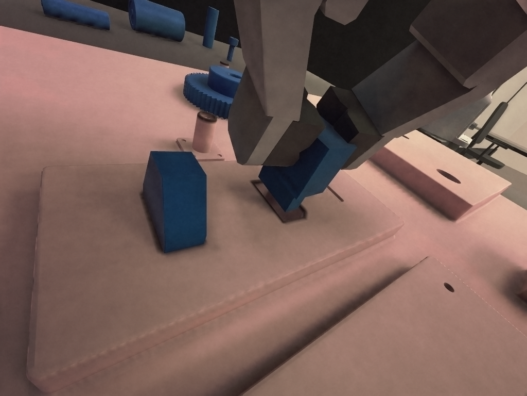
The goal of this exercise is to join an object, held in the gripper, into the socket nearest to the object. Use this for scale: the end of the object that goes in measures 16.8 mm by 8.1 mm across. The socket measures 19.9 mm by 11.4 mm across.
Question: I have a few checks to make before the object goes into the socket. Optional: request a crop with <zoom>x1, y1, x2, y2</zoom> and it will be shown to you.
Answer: <zoom>210, 120, 350, 260</zoom>
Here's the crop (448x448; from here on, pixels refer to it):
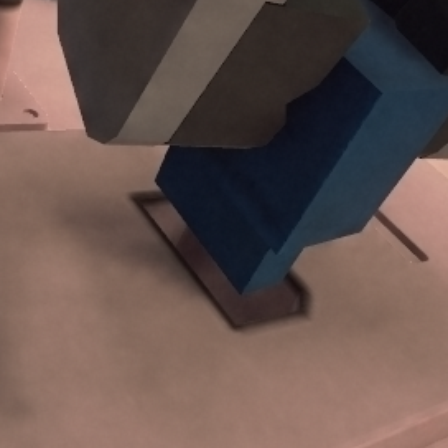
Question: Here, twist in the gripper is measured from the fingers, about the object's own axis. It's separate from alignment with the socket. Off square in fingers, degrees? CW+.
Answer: -11.4°
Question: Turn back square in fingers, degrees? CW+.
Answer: +11.4°
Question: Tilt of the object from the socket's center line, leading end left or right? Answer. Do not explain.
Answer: Left
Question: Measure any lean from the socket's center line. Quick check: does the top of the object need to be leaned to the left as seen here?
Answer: Yes.
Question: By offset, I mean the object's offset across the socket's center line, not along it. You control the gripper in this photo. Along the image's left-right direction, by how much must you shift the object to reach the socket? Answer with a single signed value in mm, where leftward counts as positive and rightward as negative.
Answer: -1.3 mm
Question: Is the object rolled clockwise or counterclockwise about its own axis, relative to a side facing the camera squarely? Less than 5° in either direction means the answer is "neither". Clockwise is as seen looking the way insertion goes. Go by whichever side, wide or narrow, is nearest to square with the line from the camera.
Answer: Clockwise
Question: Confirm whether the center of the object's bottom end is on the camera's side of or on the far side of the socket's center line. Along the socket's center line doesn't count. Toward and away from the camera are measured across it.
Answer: Camera's side
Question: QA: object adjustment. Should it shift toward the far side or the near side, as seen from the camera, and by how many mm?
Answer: Far side, 1.8 mm
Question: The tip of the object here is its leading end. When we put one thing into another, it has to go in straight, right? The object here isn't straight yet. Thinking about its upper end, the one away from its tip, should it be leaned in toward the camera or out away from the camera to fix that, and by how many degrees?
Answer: Out away from the camera, 4.6 degrees.
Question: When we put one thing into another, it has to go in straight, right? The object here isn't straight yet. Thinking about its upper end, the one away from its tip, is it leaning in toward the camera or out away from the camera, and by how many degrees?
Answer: In toward the camera, 4.6 degrees.
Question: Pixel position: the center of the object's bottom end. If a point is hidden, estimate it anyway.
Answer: (222, 228)
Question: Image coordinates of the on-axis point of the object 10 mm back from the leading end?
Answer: (263, 157)
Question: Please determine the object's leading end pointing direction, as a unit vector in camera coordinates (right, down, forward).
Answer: [-0.35, 0.67, 0.66]
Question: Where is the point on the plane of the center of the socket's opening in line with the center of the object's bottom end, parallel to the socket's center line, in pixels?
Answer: (210, 254)
